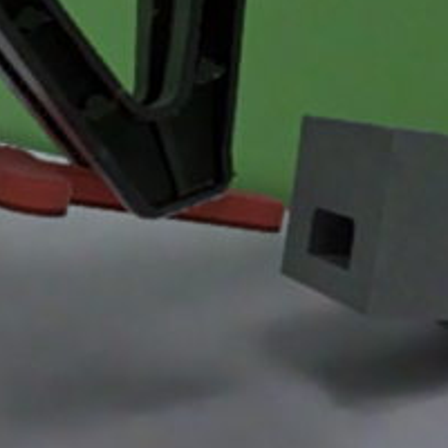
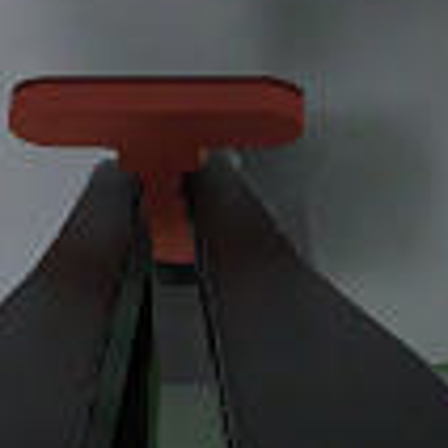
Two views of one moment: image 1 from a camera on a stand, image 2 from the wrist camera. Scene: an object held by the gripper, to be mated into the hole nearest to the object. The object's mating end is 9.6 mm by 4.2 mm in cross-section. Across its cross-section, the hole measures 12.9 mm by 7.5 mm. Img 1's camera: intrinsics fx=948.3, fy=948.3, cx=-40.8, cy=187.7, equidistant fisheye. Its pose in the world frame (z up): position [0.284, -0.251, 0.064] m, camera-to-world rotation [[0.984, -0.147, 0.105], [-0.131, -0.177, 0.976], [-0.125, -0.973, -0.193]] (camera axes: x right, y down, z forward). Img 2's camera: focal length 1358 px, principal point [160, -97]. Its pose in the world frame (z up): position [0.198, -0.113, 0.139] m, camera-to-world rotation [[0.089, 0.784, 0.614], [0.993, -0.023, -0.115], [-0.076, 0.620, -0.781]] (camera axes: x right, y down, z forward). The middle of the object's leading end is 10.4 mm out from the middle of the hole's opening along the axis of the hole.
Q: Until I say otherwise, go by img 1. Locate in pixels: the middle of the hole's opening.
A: [330, 237]

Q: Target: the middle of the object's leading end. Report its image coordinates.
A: [280, 214]

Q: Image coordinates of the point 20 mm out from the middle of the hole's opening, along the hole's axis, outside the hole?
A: [210, 228]

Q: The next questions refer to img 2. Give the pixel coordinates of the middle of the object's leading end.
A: [180, 249]

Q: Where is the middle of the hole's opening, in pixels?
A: [203, 259]

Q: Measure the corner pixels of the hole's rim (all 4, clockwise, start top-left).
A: [157, 235], [250, 232], [251, 284], [156, 286]

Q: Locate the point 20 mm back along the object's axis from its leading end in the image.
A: [167, 186]

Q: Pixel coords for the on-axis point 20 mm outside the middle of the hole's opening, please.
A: [191, 194]

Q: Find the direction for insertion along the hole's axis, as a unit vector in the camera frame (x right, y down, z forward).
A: [0.10, 0.62, 0.78]

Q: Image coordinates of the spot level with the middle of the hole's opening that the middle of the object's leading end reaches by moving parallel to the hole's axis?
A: [187, 280]

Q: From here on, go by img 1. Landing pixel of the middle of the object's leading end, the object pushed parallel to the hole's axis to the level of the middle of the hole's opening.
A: [341, 219]

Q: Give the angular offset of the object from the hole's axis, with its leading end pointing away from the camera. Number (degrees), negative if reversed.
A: -1

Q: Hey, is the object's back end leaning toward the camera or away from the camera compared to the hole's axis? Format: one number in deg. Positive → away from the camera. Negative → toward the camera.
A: +1

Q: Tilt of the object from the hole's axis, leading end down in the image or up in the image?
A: down

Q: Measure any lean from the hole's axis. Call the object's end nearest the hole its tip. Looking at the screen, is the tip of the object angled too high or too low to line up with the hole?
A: Too low

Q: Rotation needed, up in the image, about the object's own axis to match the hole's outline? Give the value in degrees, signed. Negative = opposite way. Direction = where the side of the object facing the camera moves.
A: +2

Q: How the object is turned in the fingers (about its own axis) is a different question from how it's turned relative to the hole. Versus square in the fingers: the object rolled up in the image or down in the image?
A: down

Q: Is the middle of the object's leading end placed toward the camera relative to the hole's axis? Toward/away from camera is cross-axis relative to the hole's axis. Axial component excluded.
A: yes
